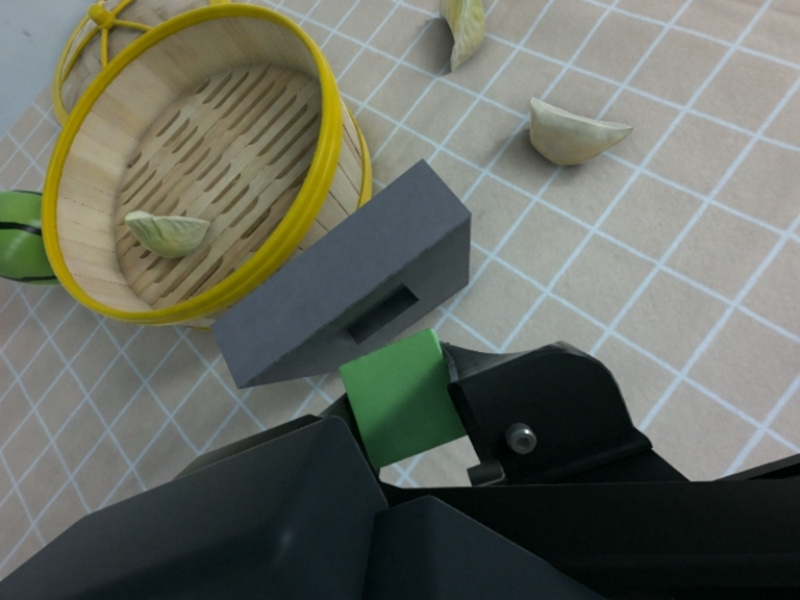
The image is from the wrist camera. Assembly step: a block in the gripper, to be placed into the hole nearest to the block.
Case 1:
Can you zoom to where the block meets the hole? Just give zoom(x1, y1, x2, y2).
zoom(220, 210, 480, 470)
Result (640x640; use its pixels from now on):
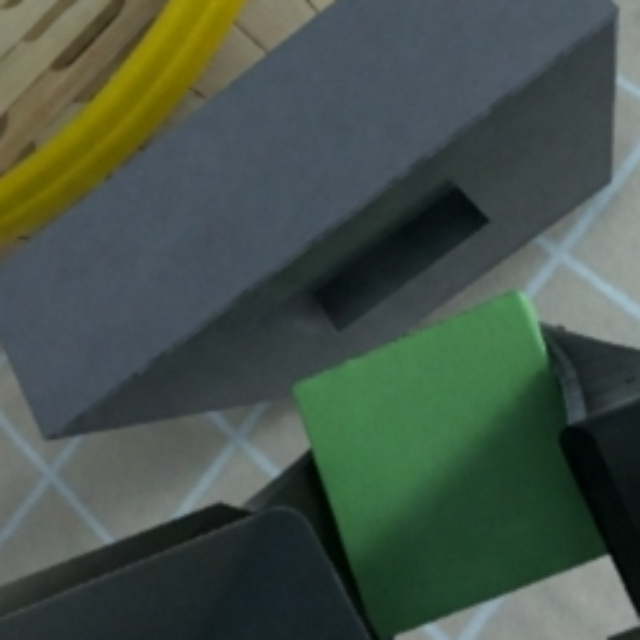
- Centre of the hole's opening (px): [383, 268]
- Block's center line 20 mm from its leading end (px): [473, 461]
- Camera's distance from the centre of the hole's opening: 12.1 cm
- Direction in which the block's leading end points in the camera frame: [-0.37, -0.90, 0.22]
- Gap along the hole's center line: 15.6 mm
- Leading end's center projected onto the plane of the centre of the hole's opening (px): [374, 258]
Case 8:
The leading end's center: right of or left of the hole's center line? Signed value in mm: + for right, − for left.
-0.4
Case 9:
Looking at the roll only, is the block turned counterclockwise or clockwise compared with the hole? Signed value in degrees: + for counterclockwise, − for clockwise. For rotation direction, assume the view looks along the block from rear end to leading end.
-2
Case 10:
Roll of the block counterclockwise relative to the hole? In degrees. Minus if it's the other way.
-2
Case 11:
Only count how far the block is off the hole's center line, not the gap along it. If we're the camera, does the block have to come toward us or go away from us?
away from us
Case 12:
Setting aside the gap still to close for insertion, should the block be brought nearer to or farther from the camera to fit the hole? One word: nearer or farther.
farther
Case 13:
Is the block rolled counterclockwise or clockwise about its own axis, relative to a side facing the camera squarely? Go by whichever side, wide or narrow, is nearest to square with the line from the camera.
Counterclockwise
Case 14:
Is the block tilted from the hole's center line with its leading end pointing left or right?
Right
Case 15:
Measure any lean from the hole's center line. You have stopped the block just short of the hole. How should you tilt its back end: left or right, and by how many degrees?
Right, 12°
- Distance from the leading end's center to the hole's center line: 9.0 mm
